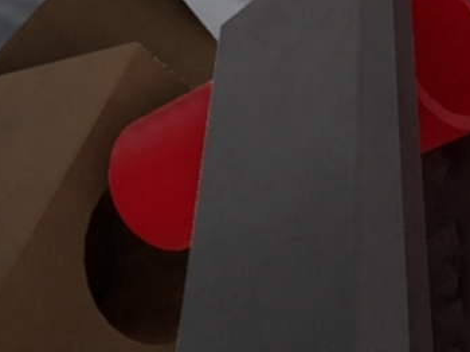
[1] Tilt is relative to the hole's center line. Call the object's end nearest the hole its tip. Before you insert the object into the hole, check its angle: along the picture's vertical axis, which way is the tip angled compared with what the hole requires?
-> Down

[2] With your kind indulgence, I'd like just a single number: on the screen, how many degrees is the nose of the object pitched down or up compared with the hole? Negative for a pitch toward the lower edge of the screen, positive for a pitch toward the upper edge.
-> -13°

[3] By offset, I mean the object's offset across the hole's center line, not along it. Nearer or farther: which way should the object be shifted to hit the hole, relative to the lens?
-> Farther

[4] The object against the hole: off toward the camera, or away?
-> toward the camera

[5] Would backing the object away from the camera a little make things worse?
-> No

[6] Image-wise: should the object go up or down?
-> Down

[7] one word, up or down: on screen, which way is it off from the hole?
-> up

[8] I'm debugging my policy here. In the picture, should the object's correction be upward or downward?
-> Downward

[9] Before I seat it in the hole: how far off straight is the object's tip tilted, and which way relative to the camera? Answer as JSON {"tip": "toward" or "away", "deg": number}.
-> {"tip": "toward", "deg": 6}

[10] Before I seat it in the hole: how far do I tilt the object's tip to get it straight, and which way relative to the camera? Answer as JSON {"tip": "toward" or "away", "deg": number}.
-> {"tip": "away", "deg": 6}

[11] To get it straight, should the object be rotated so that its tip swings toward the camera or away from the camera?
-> Away from the camera
